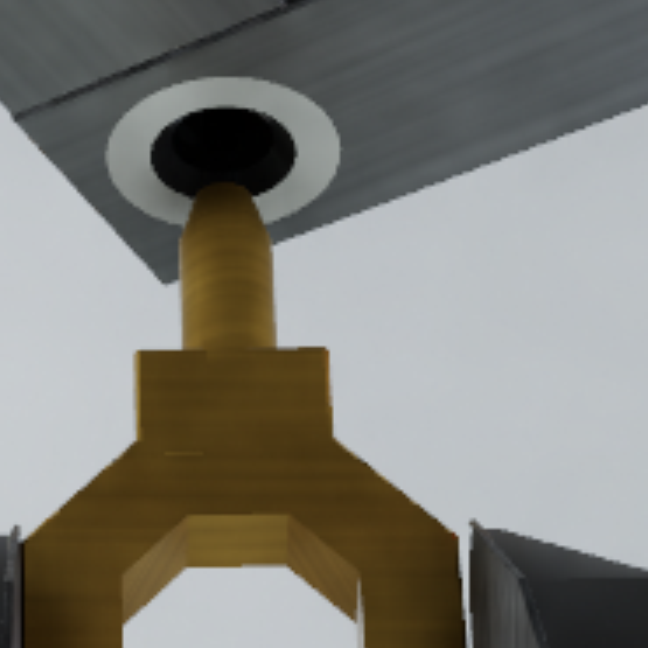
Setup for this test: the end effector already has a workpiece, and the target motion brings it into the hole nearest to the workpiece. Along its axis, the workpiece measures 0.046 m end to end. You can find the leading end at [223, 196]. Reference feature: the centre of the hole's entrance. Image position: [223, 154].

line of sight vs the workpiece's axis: 54 degrees
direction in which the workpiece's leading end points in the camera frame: [-0.01, -0.75, 0.67]
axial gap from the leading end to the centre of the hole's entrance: 1 mm
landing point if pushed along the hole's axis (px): [222, 187]
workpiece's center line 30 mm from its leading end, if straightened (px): [243, 589]
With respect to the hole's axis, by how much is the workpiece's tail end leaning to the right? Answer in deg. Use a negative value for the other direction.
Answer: -1
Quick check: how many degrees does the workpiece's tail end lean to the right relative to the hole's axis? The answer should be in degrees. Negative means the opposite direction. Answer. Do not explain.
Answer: -1
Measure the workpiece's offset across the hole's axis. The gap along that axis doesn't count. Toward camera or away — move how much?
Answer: 3 mm toward the camera.
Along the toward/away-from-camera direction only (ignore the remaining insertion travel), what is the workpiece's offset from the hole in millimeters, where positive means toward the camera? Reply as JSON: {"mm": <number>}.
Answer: {"mm": -3}
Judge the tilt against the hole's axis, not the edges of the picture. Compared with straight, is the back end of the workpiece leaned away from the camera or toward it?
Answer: Away from the camera
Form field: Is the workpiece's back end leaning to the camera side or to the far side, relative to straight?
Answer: The back end leans 4° to the far side.
